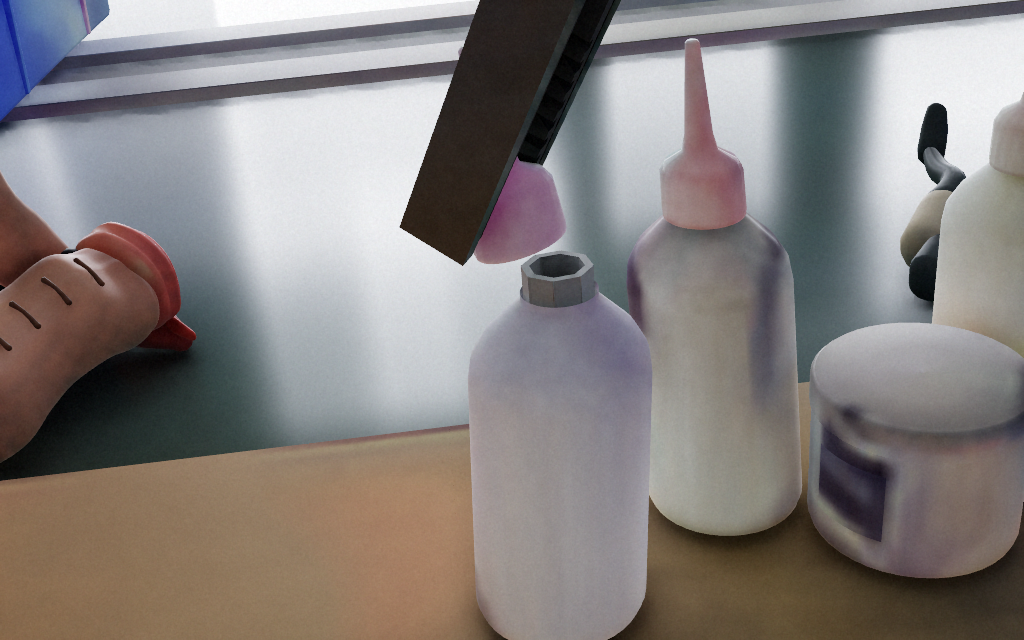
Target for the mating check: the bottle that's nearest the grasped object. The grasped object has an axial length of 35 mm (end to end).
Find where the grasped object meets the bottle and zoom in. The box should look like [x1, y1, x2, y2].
[340, 0, 770, 430]
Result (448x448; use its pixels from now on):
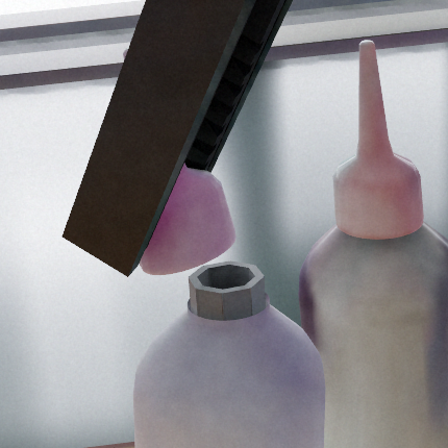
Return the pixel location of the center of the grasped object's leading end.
(189, 256)
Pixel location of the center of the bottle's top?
(225, 276)
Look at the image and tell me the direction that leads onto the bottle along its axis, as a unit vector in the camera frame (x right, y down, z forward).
[0.08, 0.88, 0.47]
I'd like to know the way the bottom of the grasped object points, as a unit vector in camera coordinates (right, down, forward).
[0.28, 0.90, 0.33]
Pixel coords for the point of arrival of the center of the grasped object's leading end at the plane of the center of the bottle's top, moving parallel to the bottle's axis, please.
(191, 282)
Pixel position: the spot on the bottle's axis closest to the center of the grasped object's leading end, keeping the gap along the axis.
(223, 249)
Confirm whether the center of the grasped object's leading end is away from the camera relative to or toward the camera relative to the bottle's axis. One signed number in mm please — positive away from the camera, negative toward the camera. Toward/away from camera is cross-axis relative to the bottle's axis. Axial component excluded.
-1.5
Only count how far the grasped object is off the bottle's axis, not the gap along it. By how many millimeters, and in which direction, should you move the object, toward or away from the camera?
1.5 mm away from the camera
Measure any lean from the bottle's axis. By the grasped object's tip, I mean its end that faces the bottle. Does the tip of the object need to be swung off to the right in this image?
No.
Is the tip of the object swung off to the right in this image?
Yes.
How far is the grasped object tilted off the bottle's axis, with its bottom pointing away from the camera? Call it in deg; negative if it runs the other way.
-8
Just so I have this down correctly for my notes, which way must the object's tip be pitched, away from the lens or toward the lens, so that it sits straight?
Away
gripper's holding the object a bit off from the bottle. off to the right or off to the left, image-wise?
to the left
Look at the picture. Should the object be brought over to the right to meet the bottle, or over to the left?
right
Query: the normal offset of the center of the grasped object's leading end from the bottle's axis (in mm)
5.9
